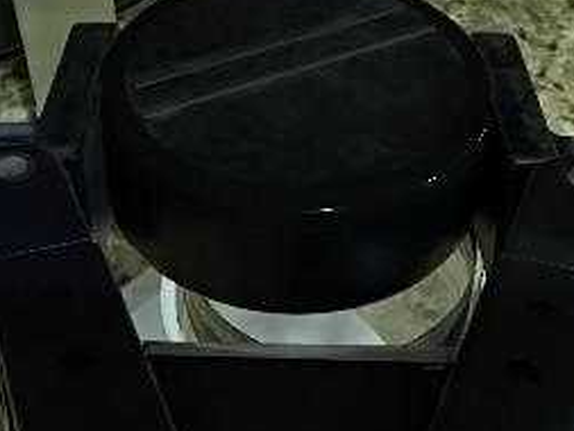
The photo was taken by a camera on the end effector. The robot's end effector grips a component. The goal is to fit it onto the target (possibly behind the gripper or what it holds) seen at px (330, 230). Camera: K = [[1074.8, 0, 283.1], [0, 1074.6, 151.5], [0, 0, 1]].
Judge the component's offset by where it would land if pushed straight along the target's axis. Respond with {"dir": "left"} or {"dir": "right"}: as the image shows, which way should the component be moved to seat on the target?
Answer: {"dir": "right"}
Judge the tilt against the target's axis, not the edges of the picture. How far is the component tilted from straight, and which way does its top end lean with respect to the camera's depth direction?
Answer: 7 degrees, top end away from the camera
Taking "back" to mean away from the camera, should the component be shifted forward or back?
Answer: forward
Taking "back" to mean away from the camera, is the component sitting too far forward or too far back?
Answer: too far back
